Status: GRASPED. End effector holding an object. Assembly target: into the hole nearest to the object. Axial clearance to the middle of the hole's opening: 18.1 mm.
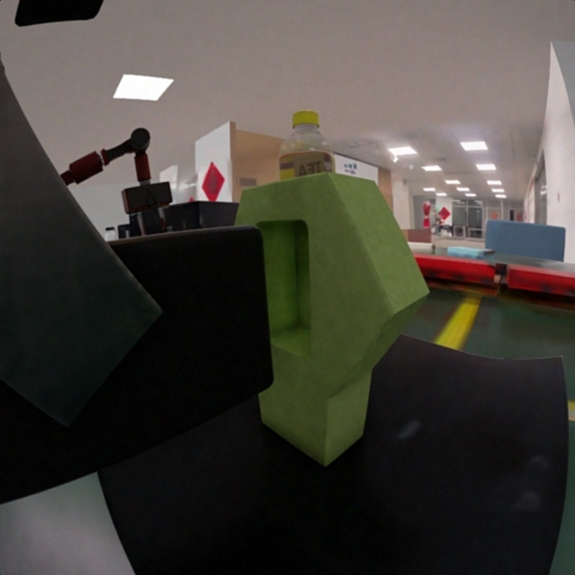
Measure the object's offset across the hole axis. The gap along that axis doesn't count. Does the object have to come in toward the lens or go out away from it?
out

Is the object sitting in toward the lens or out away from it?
in

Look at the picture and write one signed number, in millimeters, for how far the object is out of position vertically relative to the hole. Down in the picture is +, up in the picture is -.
+2 mm

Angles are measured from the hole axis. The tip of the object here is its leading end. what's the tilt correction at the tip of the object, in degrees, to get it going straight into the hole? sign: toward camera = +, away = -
+5°

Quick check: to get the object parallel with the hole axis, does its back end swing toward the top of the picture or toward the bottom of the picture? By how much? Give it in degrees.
2 degrees up

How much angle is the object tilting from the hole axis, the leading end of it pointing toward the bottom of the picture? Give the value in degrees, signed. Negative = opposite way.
-2

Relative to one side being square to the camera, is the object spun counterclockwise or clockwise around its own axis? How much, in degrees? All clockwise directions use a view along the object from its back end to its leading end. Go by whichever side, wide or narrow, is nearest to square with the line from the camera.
20 degrees clockwise
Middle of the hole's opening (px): (281, 288)
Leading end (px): (243, 304)
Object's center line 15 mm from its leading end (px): (195, 319)
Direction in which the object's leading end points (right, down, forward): [0.68, -0.20, 0.70]
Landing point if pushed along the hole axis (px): (291, 291)
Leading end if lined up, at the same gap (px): (233, 300)
